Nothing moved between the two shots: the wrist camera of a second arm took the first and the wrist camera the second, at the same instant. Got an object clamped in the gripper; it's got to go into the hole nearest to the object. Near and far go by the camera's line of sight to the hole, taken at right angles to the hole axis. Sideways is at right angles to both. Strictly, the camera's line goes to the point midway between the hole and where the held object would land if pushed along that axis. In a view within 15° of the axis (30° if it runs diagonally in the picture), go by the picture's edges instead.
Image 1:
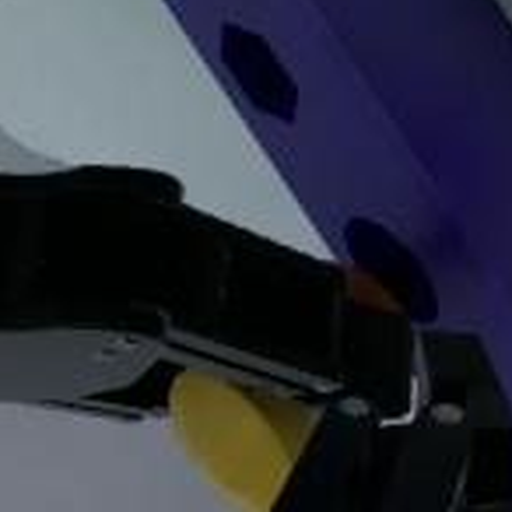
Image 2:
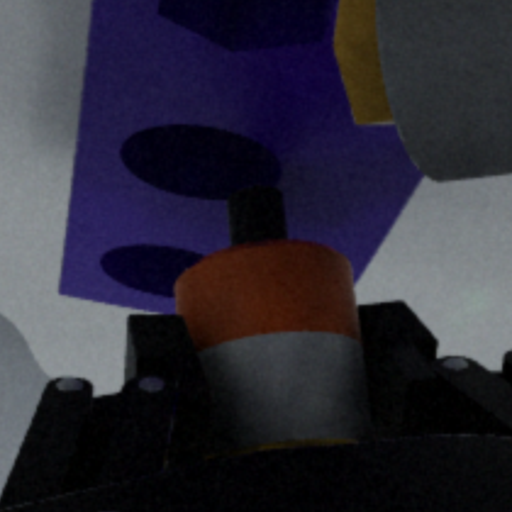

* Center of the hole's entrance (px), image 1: (389, 270)
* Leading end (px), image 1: (399, 280)
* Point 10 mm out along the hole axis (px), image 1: (355, 300)
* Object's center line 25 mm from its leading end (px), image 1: (322, 355)
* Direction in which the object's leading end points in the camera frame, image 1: [0.67, -0.38, 0.64]
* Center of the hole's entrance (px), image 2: (200, 164)
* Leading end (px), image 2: (254, 195)
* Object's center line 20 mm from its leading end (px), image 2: (266, 313)
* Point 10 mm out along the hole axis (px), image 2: (190, 220)
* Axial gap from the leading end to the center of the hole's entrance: 4 mm
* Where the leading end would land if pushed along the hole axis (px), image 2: (257, 174)
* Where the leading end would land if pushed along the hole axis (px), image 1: (412, 268)

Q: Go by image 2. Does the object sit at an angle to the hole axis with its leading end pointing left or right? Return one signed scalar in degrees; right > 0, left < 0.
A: -13

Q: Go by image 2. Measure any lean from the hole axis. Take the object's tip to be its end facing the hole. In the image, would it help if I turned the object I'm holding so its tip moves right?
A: Yes

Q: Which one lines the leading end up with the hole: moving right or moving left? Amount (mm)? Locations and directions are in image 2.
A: 9 mm left
